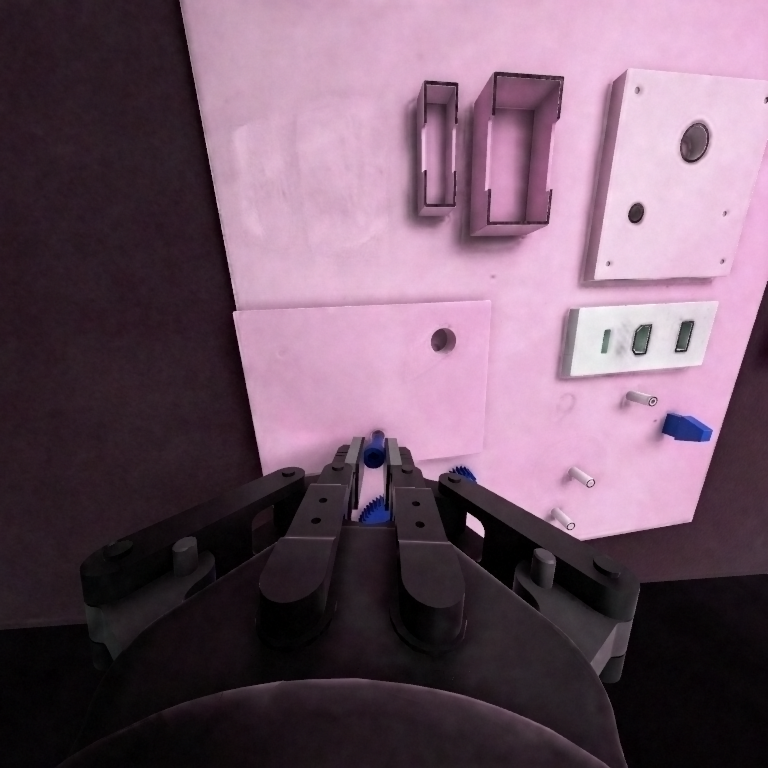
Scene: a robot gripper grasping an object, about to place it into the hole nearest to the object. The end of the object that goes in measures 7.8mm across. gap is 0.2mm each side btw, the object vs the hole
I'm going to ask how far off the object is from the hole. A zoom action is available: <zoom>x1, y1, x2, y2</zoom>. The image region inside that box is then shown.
<zoom>310, 390, 410, 490</zoom>
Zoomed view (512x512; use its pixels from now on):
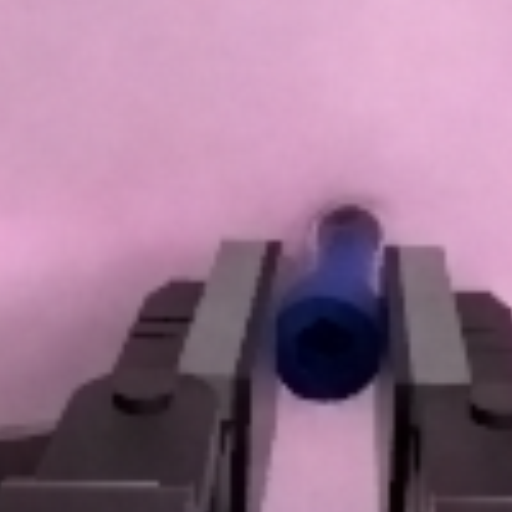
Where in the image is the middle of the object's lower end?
(347, 258)
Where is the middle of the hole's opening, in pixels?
(348, 237)
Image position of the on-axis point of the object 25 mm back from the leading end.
(326, 344)
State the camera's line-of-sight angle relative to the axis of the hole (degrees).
27 degrees
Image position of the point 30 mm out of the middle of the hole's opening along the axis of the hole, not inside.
(382, 362)
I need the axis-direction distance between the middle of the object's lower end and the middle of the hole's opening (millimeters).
2.3 mm
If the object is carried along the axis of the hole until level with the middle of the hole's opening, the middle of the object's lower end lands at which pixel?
(345, 249)
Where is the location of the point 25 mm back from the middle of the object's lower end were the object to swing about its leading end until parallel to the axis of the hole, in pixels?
(374, 363)
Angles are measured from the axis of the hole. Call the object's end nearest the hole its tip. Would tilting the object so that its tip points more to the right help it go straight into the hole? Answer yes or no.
no
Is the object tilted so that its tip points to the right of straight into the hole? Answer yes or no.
yes
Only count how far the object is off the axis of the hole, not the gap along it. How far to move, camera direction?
1.5 mm toward the camera.
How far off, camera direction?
1.5 mm too far from the camera.
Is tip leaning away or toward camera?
away
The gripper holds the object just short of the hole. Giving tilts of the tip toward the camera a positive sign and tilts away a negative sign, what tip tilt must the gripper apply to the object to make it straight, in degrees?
+8°
